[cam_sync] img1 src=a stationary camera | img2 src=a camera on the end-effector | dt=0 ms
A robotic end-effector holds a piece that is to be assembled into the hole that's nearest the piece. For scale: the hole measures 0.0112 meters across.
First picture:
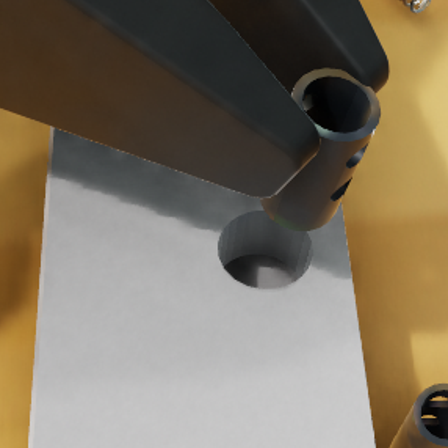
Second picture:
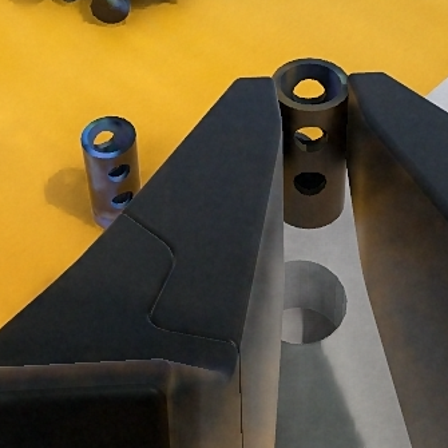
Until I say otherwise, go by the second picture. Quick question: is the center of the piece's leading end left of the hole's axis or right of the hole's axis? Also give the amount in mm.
Right, 0.6 mm

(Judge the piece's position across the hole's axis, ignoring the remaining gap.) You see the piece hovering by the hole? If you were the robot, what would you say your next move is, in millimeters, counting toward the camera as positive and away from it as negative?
+3.2 mm

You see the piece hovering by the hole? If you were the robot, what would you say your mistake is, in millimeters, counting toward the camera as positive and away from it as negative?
-3.2 mm

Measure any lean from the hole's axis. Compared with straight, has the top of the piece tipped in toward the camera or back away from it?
It has tipped 6 degrees back away from the camera.
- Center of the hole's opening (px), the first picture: (266,248)
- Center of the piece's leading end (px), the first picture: (298,199)
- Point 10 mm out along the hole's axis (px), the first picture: (275,203)
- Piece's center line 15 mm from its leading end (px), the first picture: (330,122)
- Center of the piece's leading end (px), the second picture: (307,202)
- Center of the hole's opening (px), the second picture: (300,300)
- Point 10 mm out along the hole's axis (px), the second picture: (301,252)
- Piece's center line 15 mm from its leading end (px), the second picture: (310,104)
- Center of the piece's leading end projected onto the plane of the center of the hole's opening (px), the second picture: (305,277)
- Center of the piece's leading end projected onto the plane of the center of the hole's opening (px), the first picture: (282,267)
